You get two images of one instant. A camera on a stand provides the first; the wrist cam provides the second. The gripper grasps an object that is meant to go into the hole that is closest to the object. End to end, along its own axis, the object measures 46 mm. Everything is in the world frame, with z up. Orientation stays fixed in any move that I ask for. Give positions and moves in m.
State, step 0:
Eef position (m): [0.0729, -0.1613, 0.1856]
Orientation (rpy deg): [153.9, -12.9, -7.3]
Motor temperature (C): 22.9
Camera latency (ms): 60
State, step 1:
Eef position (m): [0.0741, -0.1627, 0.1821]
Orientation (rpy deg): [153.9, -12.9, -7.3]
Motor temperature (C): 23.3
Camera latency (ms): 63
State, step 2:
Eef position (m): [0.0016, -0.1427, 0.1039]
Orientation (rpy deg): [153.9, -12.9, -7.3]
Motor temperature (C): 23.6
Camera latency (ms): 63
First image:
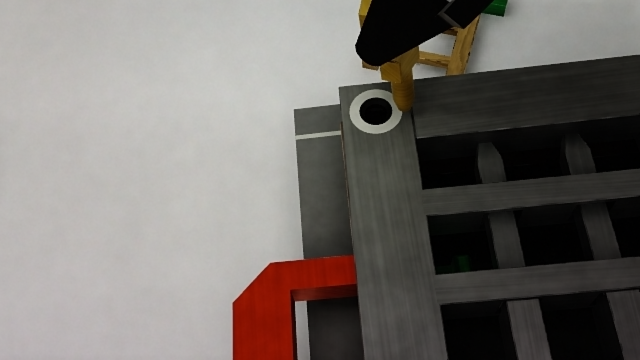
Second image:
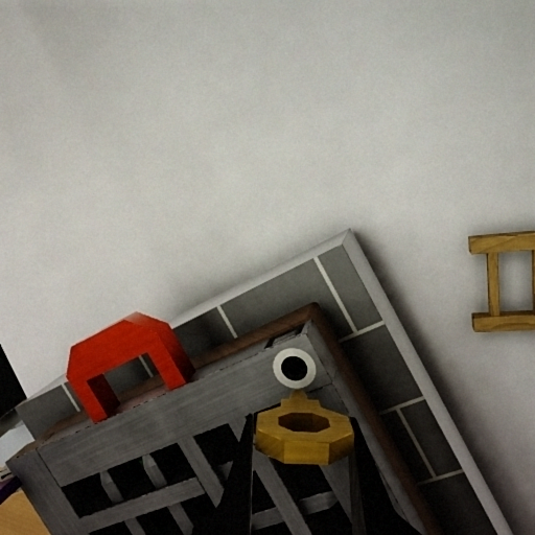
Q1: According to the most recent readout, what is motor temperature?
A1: 23.6 C
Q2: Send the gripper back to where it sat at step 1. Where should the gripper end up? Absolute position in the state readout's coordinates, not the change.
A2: [0.0741, -0.1627, 0.1821]
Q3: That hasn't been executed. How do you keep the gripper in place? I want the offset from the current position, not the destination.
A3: [0.0000, 0.0000, 0.0000]
